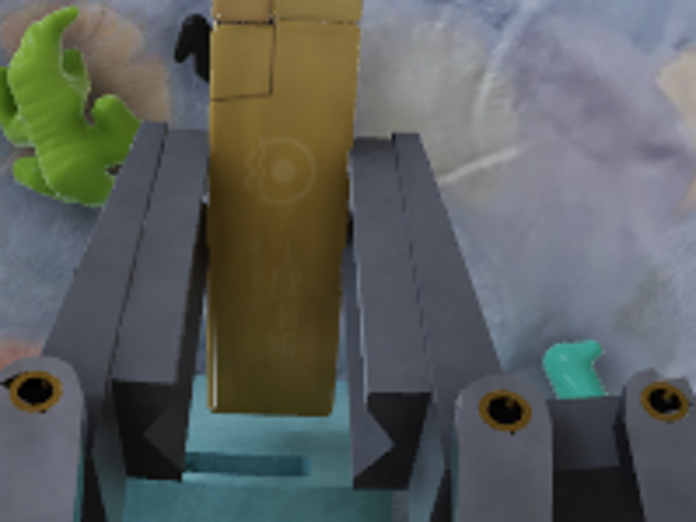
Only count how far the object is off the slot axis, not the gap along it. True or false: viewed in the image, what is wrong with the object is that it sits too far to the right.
True
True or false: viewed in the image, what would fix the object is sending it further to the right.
False
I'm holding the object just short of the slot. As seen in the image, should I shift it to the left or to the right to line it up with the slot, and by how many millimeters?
To the left, 5.4 mm
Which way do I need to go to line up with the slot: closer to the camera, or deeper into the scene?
Closer to the camera.
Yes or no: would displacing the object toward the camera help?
Yes
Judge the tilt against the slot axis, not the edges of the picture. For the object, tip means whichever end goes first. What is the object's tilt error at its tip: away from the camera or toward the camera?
The tip is off by 21° away from the camera.
